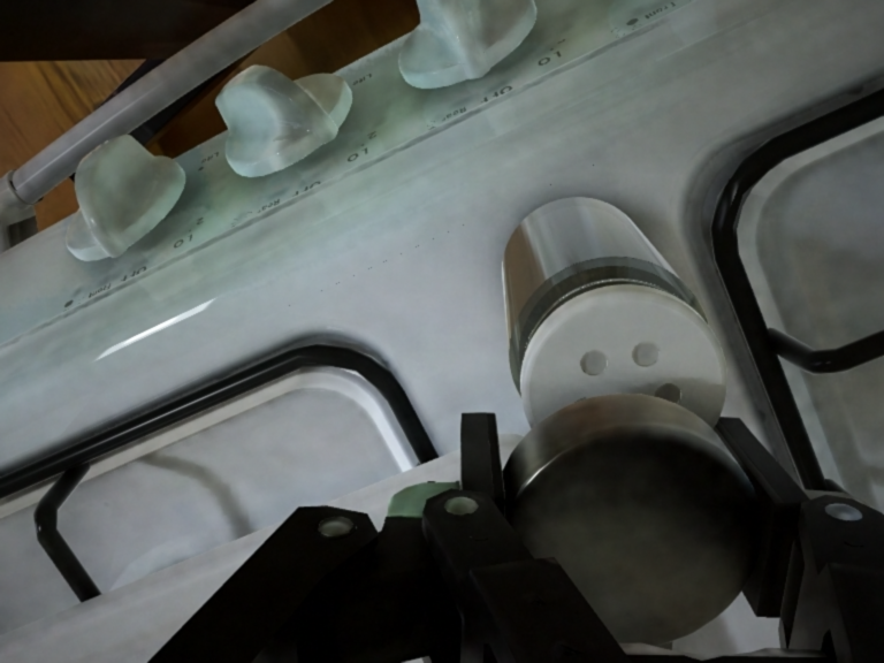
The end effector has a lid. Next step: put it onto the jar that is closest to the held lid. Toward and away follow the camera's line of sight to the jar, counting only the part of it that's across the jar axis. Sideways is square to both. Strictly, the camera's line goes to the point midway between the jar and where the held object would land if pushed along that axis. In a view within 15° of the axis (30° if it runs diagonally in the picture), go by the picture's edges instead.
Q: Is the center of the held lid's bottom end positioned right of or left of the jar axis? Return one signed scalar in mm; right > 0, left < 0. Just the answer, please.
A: -8.1
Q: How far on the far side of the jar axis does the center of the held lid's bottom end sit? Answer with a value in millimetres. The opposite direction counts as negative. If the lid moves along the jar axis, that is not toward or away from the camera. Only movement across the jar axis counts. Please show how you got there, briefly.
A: Leading end at (615, 501), jar at (624, 391)
Gap along the axis ≈ 13.7 mm
Pushed straight on, it lands at (604, 465)
Its miss has a component of 65.2 px farther from the camera
Scale that way ≈ 4.65 px/mm
Offset = 65.2 / 4.65 = 14.0 mm
Answer: 14.0
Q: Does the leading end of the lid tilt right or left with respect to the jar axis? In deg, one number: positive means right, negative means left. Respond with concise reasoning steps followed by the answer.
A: Leading end at (615, 501)
10 mm back along its center line: (626, 532)
If it were straight, that would be at (623, 532)
The difference has a component of 3.0 px right
At about 5.93 px/mm, that's 3.0 / 5.93 = 0.5 mm
Its tail end leans asin(0.5 / 10) = 3° that way, so its leading end points left
Answer: -3
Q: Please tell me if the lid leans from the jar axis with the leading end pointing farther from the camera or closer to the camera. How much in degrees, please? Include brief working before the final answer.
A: Leading end at (615, 501)
10 mm back along its center line: (626, 532)
If it were straight, that would be at (623, 532)
The difference has a component of 1.1 px farther from the camera
At about 5.1 px/mm, that's 1.1 / 5.1 = 0.2 mm
Its tail end leans asin(0.2 / 10) = 1° that way, so its leading end points closer to the camera
Answer: closer, 1°
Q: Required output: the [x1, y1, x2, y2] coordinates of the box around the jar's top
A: [521, 292, 728, 481]
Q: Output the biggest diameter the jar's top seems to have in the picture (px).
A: 208 px
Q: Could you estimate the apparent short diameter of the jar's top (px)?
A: 186 px
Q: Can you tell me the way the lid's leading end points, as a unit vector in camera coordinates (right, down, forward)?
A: [0.00, -0.33, 0.94]
